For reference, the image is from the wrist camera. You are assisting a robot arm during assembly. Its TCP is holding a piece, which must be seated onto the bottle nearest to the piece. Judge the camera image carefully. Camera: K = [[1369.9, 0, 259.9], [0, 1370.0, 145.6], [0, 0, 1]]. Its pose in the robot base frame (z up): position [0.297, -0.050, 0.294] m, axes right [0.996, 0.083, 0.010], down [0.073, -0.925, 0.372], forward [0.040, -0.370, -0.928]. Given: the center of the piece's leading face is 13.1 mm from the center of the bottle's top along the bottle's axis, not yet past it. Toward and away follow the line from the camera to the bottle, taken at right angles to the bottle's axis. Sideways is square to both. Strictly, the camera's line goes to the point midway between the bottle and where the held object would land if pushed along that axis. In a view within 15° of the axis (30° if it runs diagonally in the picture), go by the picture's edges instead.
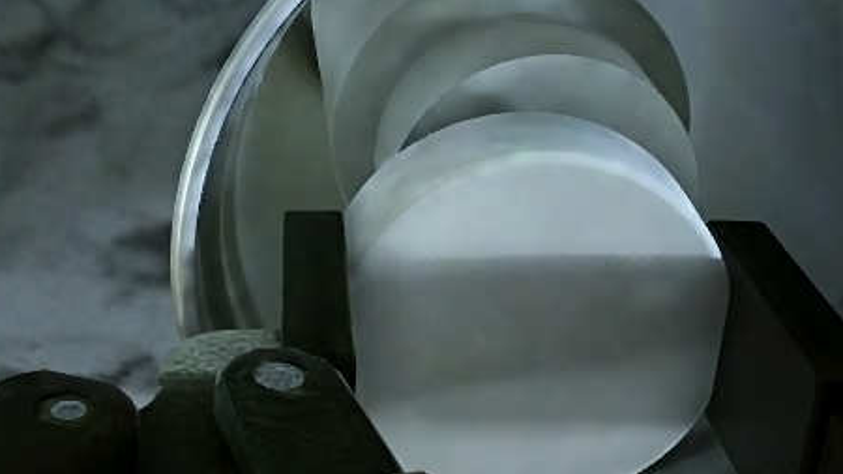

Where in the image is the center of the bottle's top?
(541, 203)
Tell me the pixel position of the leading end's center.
(511, 289)
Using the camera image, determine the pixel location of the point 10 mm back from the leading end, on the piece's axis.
(527, 329)
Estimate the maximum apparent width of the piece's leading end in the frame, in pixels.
387
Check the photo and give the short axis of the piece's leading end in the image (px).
336
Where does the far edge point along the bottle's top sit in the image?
(595, 328)
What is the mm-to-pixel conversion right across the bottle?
7.8
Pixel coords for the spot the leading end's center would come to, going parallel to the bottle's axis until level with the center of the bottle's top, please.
(494, 242)
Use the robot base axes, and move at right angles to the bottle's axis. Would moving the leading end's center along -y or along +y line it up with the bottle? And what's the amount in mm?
6.2 mm +y
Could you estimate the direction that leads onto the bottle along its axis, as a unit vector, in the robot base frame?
[0.00, 0.00, -1.00]
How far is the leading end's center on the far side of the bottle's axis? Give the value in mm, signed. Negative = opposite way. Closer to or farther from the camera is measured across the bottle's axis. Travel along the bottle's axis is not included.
2.7
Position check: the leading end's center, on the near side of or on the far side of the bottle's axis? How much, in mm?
2.7 mm to the far side
